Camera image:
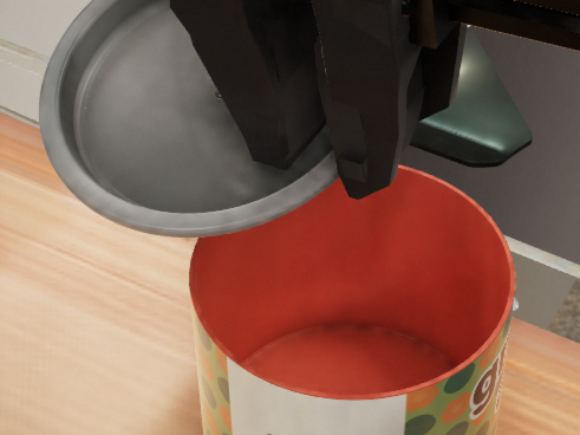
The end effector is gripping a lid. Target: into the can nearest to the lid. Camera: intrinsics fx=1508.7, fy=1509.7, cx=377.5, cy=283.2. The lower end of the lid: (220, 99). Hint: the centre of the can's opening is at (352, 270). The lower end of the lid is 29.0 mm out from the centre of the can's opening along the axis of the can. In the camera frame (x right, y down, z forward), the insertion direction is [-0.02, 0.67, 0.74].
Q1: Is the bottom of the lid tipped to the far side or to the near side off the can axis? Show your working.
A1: Bottom at (220, 99)
10 mm back along its center line: (207, 67)
If it were straight, that would be at (217, 57)
The difference has a component of 7.4 px to the near side
At about 3.52 px/mm, that's 7.4 / 3.52 = 2.1 mm
Its top leans asin(2.1 / 10) = 12° that way, so its bottom points to the far side
Answer: far side
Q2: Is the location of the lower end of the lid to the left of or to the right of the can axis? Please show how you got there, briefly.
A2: Bottom at (220, 99), can at (352, 270)
Gap along the axis ≈ 29.0 mm
Pushed straight in, it lands at (228, 209)
Its miss has a component of 123.0 px left
Scale that way ≈ 5.05 px/mm
Offset = 123.0 / 5.05 = 24.4 mm
Answer: left
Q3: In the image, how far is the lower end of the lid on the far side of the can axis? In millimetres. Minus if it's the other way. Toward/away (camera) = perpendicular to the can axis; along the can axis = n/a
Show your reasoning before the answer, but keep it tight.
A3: Bottom at (220, 99), can at (352, 270)
Gap along the axis ≈ 29.0 mm
Pushed straight in, it lands at (228, 209)
Its miss has a component of 64.2 px to the far side
Scale that way ≈ 3.63 px/mm
Offset = 64.2 / 3.63 = 17.7 mm
Answer: 17.7
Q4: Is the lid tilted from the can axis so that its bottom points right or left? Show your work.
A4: Bottom at (220, 99)
10 mm back along its center line: (207, 67)
If it were straight, that would be at (217, 57)
The difference has a component of 10.2 px left
At about 5.51 px/mm, that's 10.2 / 5.51 = 1.9 mm
Its top leans asin(1.9 / 10) = 11° that way, so its bottom points right
Answer: right
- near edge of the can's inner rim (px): (360, 395)
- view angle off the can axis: 43°
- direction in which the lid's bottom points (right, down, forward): [0.15, 0.49, 0.86]
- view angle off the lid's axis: 39°
